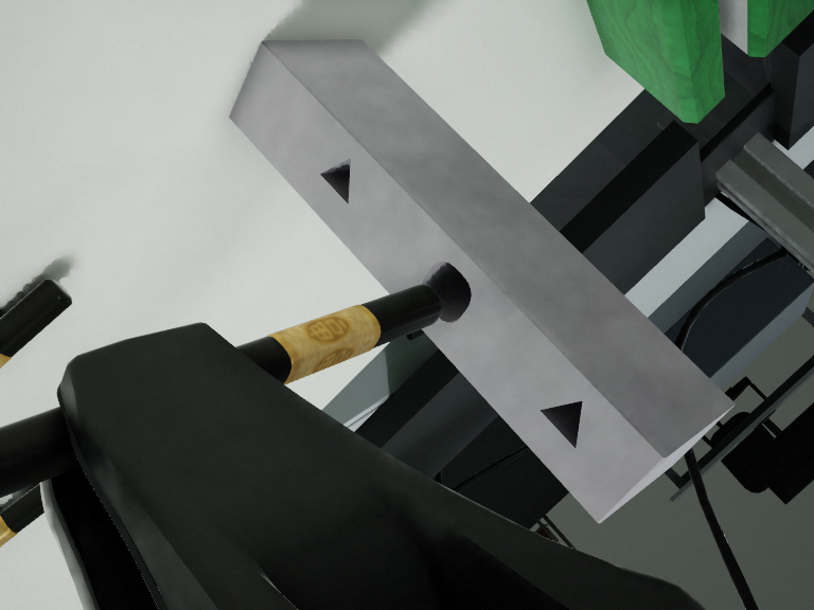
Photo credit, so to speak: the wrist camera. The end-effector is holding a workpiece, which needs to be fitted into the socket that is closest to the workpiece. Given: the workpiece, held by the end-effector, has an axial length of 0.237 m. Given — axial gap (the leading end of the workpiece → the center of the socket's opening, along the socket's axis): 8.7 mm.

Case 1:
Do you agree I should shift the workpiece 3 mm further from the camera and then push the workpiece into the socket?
Yes. It's already straight, so go ahead.
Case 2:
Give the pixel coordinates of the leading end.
(428, 303)
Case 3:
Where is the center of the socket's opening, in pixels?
(445, 292)
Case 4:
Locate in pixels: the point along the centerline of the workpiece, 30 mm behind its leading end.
(306, 348)
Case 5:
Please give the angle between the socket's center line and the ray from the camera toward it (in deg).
39 degrees
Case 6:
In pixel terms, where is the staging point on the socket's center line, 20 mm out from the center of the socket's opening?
(373, 316)
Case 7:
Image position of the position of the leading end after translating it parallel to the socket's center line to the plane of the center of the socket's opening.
(458, 293)
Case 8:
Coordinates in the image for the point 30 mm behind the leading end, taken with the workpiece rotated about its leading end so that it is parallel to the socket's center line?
(304, 346)
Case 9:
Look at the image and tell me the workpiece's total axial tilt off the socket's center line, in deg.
1 degree
